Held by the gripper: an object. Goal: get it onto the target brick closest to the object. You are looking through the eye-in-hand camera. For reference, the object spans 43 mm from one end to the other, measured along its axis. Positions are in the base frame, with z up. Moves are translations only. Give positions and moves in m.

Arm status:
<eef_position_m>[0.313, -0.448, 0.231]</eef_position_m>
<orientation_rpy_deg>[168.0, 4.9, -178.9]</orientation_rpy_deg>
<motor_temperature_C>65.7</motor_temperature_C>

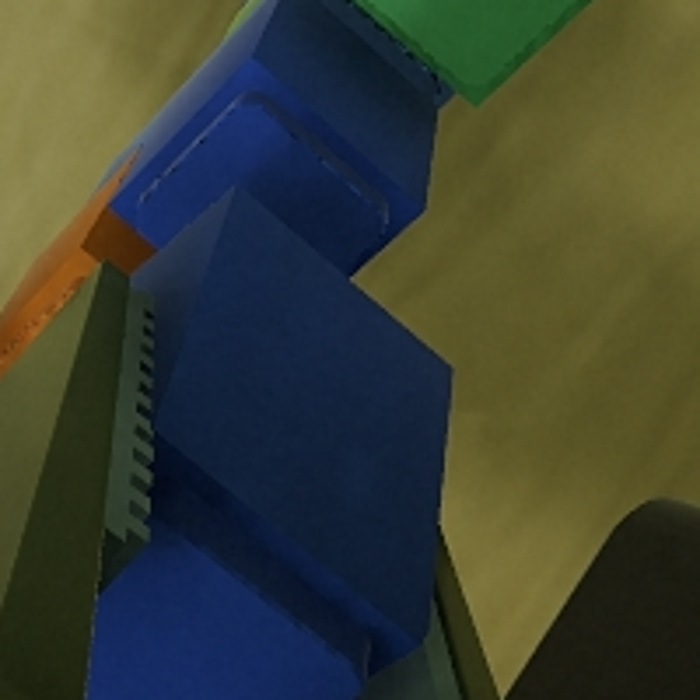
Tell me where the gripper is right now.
[0.313, -0.448, 0.231]
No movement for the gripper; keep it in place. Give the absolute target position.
[0.313, -0.448, 0.231]
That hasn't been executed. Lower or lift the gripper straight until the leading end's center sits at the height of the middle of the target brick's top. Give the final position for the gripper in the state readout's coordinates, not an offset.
[0.313, -0.448, 0.193]
